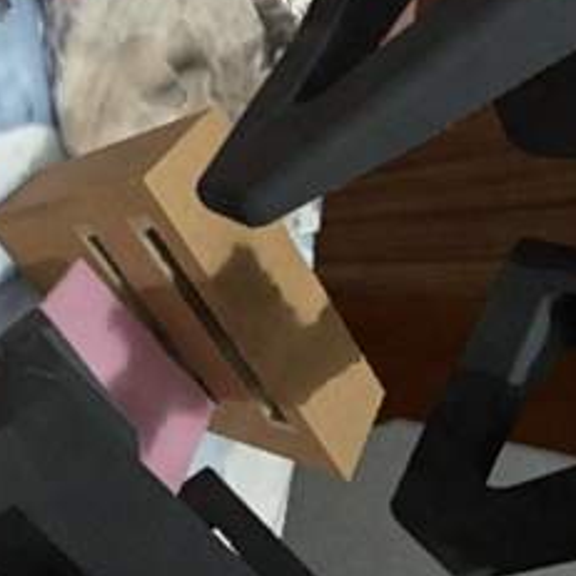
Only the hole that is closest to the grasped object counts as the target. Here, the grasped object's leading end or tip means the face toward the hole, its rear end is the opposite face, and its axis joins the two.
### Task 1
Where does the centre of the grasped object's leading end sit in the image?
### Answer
(148, 334)
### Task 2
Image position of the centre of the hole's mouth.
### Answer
(154, 325)
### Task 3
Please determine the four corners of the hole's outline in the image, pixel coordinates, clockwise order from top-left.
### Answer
(80, 236), (95, 234), (221, 405), (203, 400)
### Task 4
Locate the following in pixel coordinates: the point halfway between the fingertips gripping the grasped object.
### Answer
(113, 406)
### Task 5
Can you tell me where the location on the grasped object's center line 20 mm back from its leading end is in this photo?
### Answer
(117, 387)
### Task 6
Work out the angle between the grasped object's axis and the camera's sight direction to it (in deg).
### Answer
63°
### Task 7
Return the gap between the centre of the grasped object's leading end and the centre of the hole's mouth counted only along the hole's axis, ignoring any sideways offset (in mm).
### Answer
3.1 mm
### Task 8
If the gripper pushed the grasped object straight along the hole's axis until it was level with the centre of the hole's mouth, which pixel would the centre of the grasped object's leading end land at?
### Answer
(153, 327)
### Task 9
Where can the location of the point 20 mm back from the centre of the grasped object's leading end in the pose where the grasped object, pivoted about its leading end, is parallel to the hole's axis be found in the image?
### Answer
(110, 384)
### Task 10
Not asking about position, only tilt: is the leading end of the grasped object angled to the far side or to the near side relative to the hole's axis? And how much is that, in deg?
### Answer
far side, 5°
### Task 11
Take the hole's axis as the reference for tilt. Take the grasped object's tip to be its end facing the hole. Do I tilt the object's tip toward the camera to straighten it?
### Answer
Yes.
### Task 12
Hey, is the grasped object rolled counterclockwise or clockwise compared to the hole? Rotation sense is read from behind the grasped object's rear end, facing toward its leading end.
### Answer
counterclockwise
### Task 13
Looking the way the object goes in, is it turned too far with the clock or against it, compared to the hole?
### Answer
Against it
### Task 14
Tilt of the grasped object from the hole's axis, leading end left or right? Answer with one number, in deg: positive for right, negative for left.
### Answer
-6
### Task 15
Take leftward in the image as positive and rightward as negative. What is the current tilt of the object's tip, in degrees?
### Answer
6°
